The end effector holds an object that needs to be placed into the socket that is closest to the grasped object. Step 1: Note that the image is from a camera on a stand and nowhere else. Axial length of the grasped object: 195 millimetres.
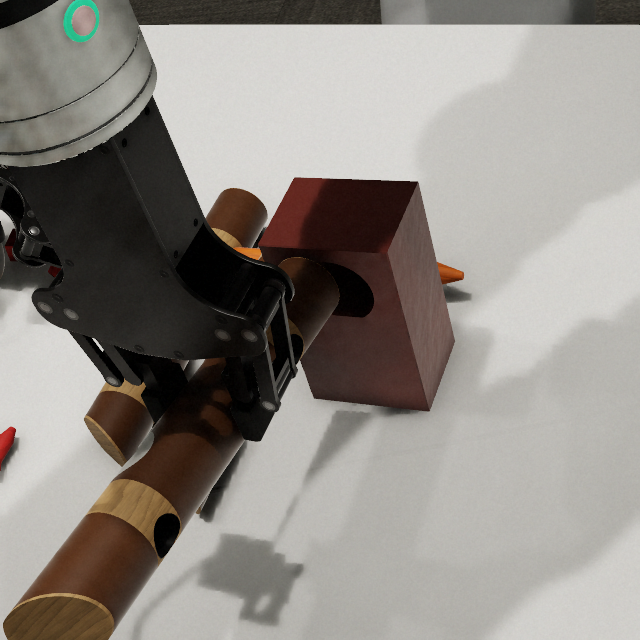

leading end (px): (306, 286)
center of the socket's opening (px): (335, 292)
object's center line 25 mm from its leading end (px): (281, 322)
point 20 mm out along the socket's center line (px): (320, 325)
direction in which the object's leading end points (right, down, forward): [0.41, -0.59, 0.70]
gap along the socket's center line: 4.9 mm
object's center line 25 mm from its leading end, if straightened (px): (286, 329)
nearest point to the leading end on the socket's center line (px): (332, 300)
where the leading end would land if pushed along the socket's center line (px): (310, 278)

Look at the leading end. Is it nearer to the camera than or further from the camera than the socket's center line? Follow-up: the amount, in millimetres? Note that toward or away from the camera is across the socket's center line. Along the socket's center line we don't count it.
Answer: nearer, 0.6 mm

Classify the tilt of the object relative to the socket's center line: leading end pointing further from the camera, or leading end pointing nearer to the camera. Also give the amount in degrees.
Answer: further, 6°

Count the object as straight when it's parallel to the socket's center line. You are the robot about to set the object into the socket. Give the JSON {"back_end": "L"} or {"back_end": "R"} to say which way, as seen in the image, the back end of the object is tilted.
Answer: {"back_end": "L"}

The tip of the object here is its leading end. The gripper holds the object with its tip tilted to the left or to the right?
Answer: The tip is tilted to the right.
